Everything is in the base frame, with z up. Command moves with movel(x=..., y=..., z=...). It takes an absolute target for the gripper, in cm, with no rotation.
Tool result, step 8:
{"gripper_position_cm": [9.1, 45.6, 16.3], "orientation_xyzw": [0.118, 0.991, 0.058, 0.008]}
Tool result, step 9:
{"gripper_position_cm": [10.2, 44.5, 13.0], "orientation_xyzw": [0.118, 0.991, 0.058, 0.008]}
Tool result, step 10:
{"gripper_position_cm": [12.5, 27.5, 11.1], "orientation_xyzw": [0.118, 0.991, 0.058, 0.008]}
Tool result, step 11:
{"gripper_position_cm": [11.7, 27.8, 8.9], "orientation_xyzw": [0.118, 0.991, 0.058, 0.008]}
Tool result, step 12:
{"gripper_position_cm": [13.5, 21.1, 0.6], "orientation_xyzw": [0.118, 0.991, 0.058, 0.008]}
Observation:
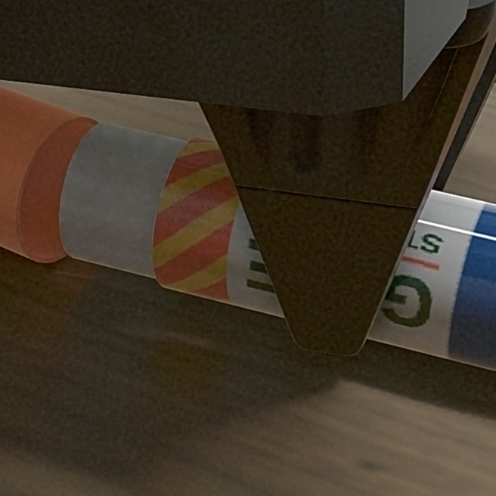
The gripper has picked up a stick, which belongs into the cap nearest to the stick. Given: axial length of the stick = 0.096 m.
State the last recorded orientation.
[0.118, 0.991, 0.058, 0.008]
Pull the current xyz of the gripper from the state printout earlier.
[13.5, 21.1, 0.6]
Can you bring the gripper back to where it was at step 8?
movel(x=9.1, y=45.6, z=16.3)
